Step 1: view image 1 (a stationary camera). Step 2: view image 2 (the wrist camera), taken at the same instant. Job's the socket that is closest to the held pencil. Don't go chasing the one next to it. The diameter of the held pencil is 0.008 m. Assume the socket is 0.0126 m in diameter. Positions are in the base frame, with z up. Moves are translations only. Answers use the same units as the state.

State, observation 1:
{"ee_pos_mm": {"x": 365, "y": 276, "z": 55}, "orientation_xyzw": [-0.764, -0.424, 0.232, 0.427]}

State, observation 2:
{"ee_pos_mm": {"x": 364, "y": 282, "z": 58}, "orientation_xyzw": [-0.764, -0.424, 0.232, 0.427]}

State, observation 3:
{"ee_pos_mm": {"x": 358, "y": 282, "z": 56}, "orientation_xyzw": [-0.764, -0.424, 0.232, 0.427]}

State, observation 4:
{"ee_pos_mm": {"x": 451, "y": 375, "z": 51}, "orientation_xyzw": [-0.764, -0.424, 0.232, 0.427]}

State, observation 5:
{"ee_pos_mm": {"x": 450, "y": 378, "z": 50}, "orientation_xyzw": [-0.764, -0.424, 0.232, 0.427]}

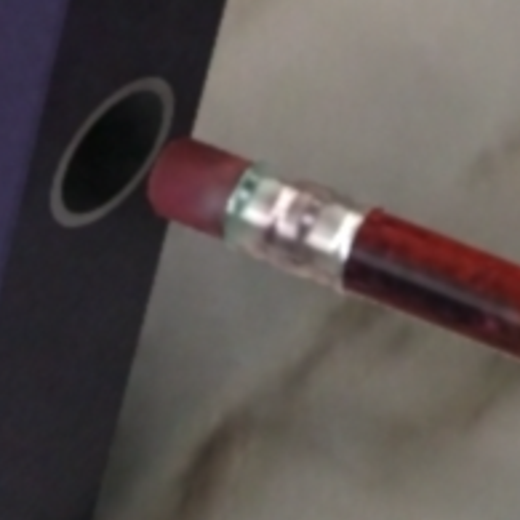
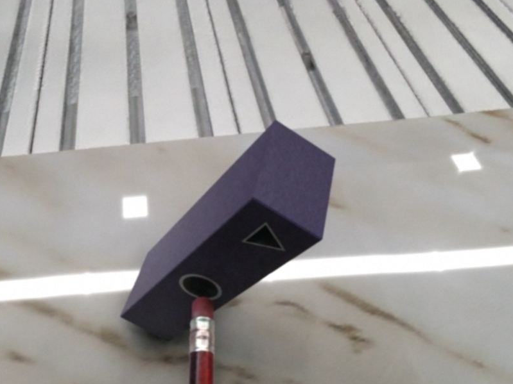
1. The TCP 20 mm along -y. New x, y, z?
{"x": 450, "y": 358, "z": 50}
